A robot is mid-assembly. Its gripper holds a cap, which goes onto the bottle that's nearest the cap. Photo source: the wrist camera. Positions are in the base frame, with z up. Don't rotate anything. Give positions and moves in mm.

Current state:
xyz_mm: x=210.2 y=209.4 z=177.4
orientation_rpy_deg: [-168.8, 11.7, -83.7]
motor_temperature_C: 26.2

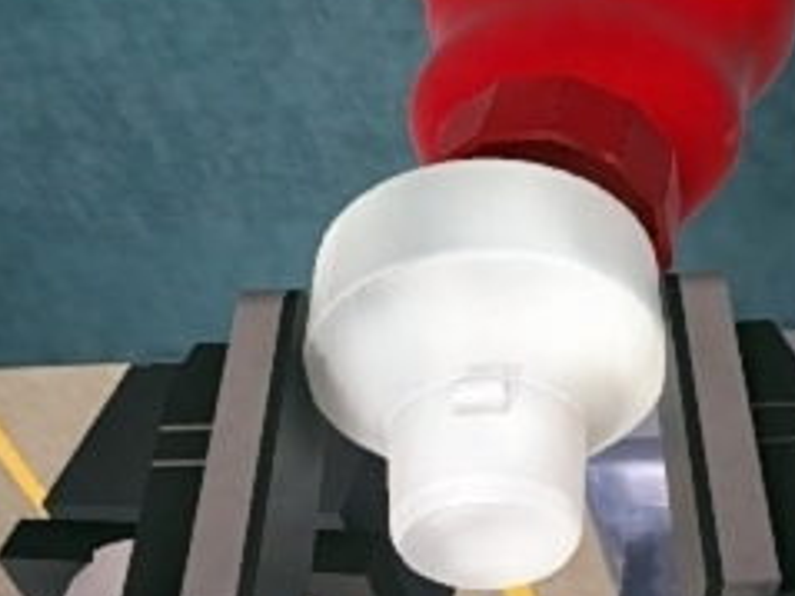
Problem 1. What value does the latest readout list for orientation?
[-168.8, 11.7, -83.7]

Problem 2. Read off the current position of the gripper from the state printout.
x=210.2 y=209.4 z=177.4

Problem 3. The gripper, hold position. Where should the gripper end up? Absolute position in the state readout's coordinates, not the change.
x=210.2 y=209.4 z=177.4
